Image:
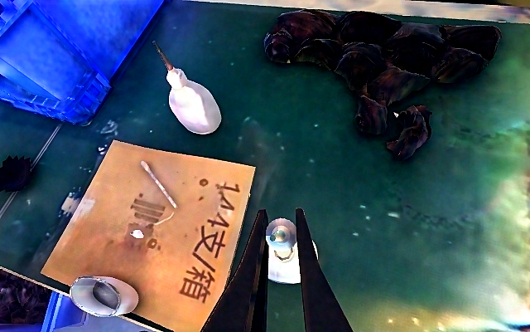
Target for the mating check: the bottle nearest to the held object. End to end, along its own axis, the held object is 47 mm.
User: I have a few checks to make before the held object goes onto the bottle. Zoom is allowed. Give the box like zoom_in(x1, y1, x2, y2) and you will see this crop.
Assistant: zoom_in(220, 190, 320, 290)
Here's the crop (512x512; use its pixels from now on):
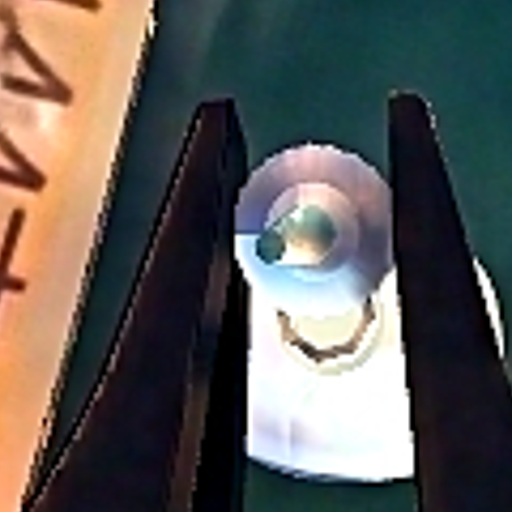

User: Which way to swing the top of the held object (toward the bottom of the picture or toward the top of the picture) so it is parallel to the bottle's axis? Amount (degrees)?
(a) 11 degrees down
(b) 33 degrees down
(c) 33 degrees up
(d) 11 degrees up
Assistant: d

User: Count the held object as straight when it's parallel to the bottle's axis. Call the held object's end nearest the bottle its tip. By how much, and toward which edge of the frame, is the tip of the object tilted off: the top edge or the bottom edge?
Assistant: 11° toward the top edge

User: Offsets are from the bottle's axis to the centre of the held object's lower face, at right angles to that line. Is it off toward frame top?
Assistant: Yes
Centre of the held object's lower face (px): (322, 227)
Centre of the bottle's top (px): (324, 309)
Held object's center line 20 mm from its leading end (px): (304, 233)
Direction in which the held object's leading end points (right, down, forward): [0.14, 0.22, 0.96]

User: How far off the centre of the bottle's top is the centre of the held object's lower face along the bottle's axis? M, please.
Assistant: Can't tell exactly when looking along the axis: about 0.017 to 0.036 m. A look from the side would help.
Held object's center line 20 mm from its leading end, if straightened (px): (305, 190)
